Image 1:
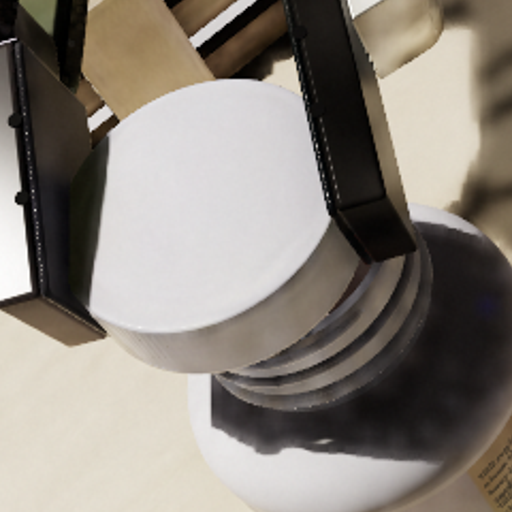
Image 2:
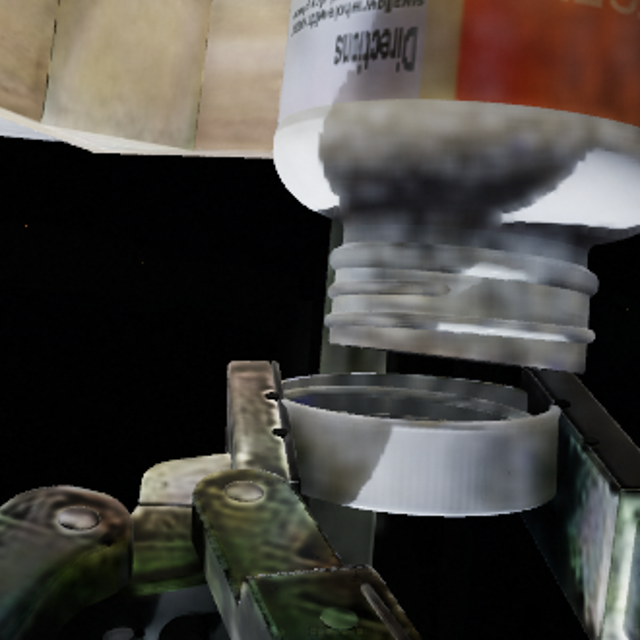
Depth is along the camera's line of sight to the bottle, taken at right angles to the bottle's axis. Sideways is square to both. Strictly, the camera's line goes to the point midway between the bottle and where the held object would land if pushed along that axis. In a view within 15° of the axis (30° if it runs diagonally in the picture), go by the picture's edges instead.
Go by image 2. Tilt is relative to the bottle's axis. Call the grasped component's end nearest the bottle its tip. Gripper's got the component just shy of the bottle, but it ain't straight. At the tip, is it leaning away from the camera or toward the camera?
Toward
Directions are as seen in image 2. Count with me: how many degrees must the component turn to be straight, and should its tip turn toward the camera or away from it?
8 degrees, away from the camera.
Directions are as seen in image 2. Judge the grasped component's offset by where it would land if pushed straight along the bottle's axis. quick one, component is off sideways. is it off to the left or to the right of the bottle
to the left
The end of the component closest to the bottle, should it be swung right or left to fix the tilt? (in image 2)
It should be swung right.
